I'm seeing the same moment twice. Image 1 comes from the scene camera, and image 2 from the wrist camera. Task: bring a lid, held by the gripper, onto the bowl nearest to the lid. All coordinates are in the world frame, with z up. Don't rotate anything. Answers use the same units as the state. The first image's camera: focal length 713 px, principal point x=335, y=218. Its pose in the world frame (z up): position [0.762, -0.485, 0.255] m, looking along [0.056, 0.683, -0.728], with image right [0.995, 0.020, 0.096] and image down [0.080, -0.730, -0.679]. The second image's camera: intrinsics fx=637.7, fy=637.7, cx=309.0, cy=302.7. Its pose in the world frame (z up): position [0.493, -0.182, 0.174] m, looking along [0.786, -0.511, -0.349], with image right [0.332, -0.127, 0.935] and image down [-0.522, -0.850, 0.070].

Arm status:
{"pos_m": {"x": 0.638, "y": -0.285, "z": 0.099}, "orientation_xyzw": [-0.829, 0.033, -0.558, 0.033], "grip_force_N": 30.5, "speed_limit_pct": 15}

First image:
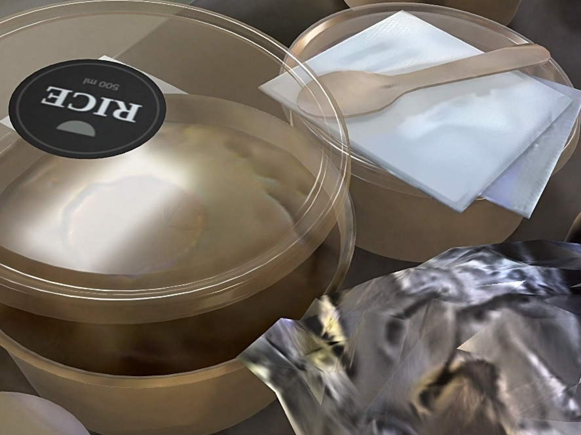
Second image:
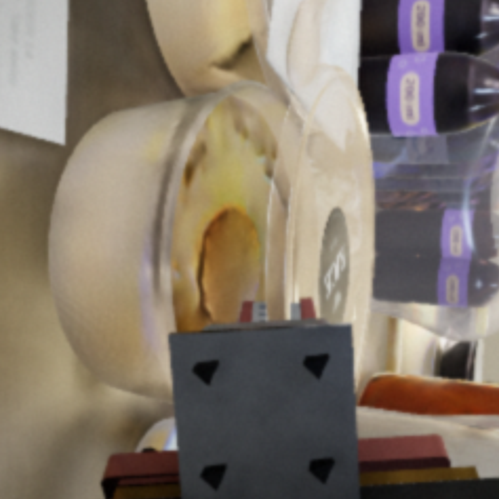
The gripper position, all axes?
{"x": 0.638, "y": -0.285, "z": 0.099}

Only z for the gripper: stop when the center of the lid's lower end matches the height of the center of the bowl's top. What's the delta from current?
{"x": 0.000, "y": 0.000, "z": -0.032}
